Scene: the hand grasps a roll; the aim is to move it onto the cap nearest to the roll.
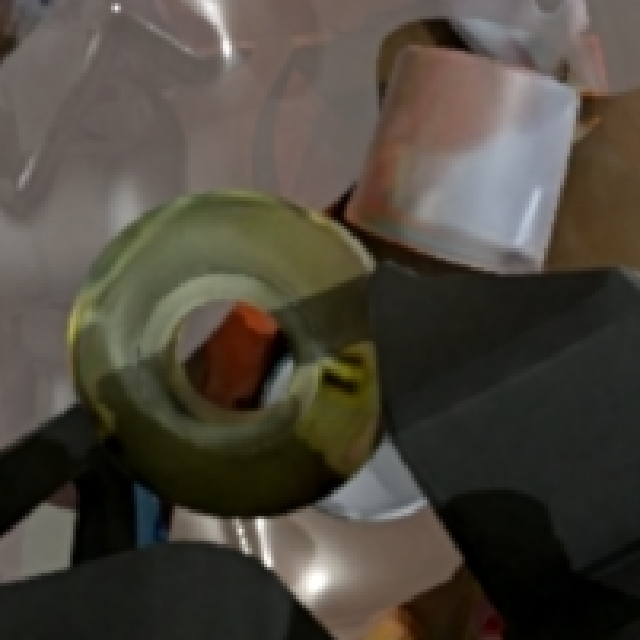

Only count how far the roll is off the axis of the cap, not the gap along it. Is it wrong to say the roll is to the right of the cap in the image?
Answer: Yes
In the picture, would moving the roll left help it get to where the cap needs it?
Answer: No
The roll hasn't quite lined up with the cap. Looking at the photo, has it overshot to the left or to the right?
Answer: It has overshot to the left.
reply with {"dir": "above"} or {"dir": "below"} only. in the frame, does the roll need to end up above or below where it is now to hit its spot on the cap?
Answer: {"dir": "below"}
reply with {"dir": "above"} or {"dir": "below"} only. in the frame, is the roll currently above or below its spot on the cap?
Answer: {"dir": "above"}
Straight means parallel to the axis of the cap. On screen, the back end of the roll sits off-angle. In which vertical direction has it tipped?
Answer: Up
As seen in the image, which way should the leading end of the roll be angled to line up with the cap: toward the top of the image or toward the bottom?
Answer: top
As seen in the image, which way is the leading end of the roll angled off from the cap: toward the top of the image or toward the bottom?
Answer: bottom
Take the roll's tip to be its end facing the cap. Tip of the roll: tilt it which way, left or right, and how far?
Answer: 7° to the right
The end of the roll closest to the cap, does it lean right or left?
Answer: It leans left.
